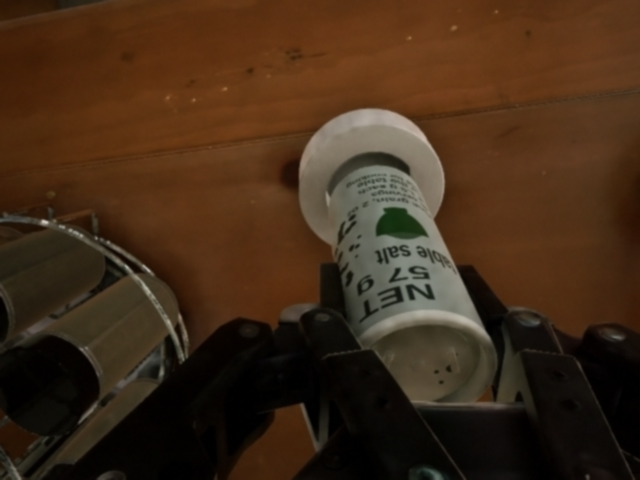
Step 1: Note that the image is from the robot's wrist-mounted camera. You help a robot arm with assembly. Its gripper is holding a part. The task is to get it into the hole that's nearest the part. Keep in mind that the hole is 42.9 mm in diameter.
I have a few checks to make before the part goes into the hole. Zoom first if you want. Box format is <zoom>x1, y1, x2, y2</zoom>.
<zoom>190, 80, 510, 400</zoom>
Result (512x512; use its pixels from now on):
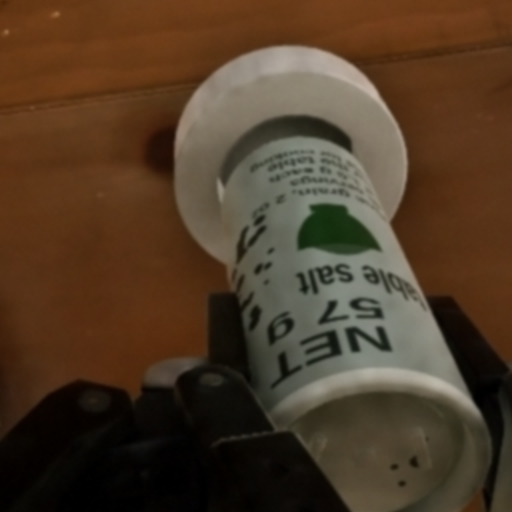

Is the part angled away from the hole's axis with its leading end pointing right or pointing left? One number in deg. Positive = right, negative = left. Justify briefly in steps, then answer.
Leading end at [295, 203]
50 mm back along its center line: [323, 312]
If it were straight, that would be at [325, 313]
The difference has a component of 1.0 px left
At about 4.59 px/mm, that's 1.0 / 4.59 = 0.2 mm
Its back end leans asin(0.2 / 50) = 0° that way
Final answer: 0

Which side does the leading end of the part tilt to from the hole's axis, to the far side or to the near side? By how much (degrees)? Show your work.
If it were straight, the part would be seen about 30° from end-on
It's seen about 29° from end-on
Its back end leans 30 - 29 = 1° to the near side, so its leading end points to the far side
Final answer: 1 degree to the far side

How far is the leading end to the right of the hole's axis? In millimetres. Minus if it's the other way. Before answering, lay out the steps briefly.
Leading end at [295, 203], hole at [290, 183]
Gap along the axis ≈ 15.8 mm
Pushed straight in, it lands at [288, 178]
Its miss has a component of 0.8 px left
Scale that way ≈ 3.43 px/mm
Offset = 0.8 / 3.43 = 0.2 mm
Final answer: -0.2

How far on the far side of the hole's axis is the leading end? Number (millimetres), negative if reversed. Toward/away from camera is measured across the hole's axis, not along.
-1.8
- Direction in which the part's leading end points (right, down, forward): [-0.03, -0.53, 0.85]
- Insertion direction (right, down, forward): [-0.03, -0.54, 0.84]
